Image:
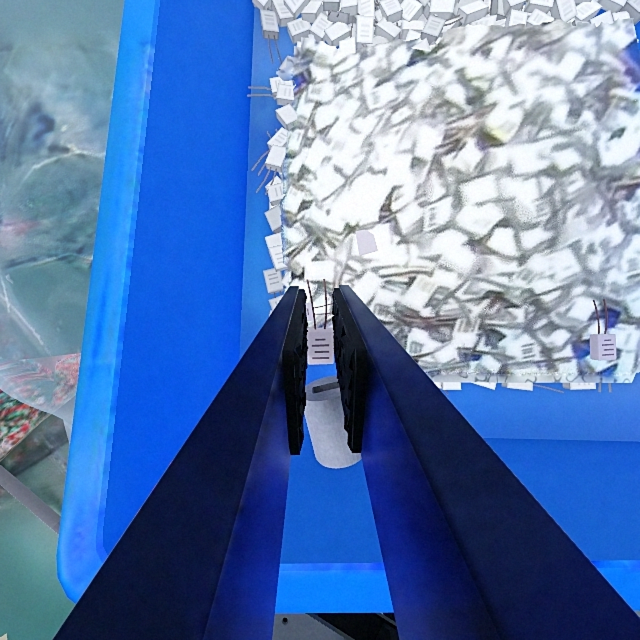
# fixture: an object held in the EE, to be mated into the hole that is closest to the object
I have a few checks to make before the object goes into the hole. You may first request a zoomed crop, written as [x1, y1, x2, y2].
[240, 290, 400, 450]
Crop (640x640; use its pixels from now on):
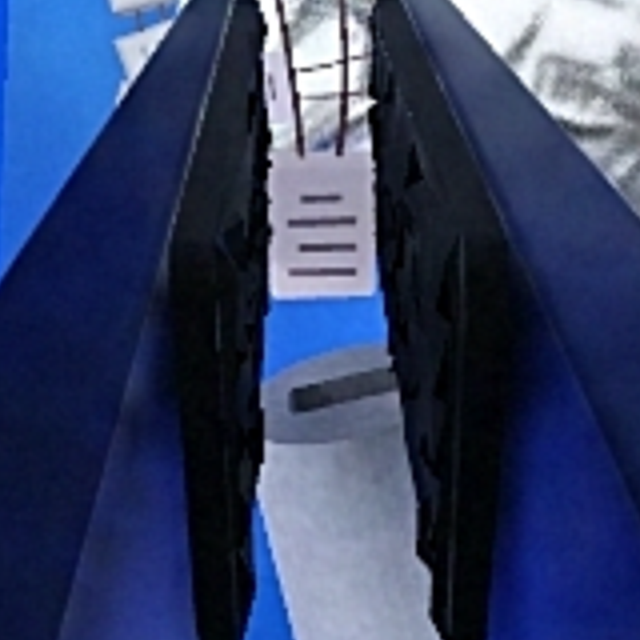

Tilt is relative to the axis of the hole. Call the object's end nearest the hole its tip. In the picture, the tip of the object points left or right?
left

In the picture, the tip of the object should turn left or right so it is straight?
right

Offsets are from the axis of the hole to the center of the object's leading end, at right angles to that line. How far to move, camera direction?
1.7 mm away from the camera.

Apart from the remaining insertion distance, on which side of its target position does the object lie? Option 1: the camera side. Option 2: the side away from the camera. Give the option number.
1

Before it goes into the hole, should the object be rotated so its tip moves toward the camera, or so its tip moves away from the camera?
It should be rotated so its tip moves toward the camera.

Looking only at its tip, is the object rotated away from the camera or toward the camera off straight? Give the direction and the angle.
Away from the camera, 14.3°

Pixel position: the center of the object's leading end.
(322, 288)

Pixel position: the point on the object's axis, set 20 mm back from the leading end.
(319, 105)

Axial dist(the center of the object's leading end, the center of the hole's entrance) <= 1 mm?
No

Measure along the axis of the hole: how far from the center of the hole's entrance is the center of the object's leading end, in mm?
11.9 mm

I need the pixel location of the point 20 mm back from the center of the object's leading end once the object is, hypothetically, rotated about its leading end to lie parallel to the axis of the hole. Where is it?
(277, 100)

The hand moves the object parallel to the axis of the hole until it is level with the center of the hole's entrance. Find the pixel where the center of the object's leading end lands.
(348, 394)
